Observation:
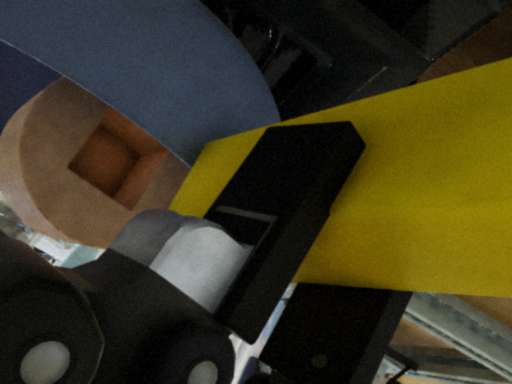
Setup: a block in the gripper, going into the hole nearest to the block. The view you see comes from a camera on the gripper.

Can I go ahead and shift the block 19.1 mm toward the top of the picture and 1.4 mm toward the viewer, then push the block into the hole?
No. Swing the block's rear end 4° toward the bottom of the picture and 6° toward the viewer, pivoting on its leading end. Roll it 3° anticlockwise, as seen from its rear end. Then make that move, and push it straight in.

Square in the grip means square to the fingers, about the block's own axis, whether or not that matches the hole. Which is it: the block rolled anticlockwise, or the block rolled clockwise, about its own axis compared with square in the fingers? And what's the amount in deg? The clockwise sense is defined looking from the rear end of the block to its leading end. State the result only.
Anticlockwise, 1°

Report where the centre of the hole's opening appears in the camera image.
[123, 157]

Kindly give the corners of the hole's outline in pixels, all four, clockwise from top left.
[113, 101], [171, 149], [131, 212], [66, 167]

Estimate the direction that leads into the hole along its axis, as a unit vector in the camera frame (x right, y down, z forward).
[-0.65, 0.03, 0.76]

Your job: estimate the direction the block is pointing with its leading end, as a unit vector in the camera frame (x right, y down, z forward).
[-0.72, 0.10, 0.69]

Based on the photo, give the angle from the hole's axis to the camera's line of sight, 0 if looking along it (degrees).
24°

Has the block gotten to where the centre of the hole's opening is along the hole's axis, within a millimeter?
No

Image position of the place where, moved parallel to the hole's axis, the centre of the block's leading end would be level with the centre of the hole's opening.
[132, 209]

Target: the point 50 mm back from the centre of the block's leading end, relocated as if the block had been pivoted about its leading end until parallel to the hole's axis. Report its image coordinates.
[374, 213]
